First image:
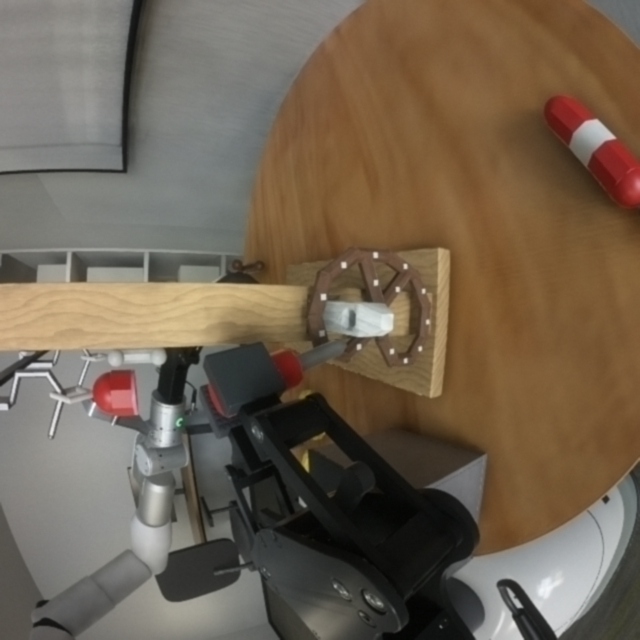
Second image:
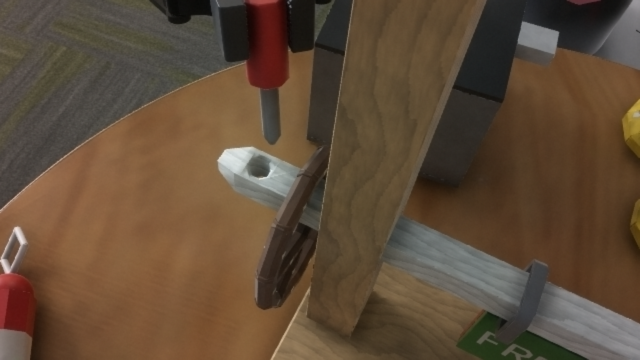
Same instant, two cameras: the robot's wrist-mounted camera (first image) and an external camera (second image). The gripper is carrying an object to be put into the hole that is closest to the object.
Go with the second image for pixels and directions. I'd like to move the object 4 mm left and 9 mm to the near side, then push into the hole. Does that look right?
Not yet. Tilt the object's tail end 2.9° right and 16.4° to the near side, pivoting on its leading end. Then make that move, and guide it straight in.
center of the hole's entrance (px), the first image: (348, 318)
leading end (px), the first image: (344, 344)
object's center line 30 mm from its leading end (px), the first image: (284, 370)
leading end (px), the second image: (272, 143)
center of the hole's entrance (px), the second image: (260, 167)
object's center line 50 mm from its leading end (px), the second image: (263, 13)
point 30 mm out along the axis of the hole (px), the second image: (258, 115)
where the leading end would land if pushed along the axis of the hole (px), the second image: (272, 145)
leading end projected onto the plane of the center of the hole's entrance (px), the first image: (348, 344)
